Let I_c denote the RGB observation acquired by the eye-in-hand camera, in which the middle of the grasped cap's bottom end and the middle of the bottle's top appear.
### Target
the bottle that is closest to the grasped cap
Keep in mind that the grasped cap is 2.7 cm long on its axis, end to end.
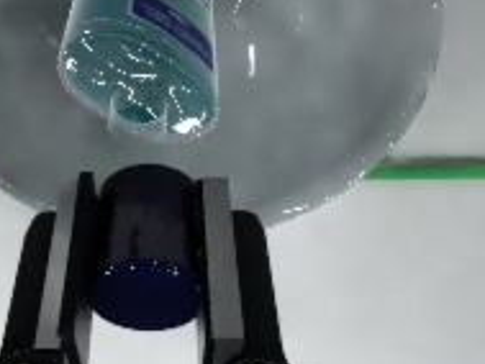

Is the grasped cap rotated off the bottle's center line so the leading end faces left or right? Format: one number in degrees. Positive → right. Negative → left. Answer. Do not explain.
-1

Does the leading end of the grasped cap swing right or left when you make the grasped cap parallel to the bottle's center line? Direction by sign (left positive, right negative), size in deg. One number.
-1

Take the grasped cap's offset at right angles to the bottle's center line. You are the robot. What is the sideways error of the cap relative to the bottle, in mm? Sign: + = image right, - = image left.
+5 mm
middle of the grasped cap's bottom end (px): [150, 199]
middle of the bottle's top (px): [138, 103]
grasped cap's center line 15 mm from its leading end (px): [148, 252]
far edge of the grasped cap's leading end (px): [147, 232]
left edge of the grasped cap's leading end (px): [98, 196]
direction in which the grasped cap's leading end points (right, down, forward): [0.04, -0.64, 0.77]
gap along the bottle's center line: 32 mm
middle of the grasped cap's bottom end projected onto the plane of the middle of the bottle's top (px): [155, 105]
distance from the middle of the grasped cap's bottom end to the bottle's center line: 5 mm
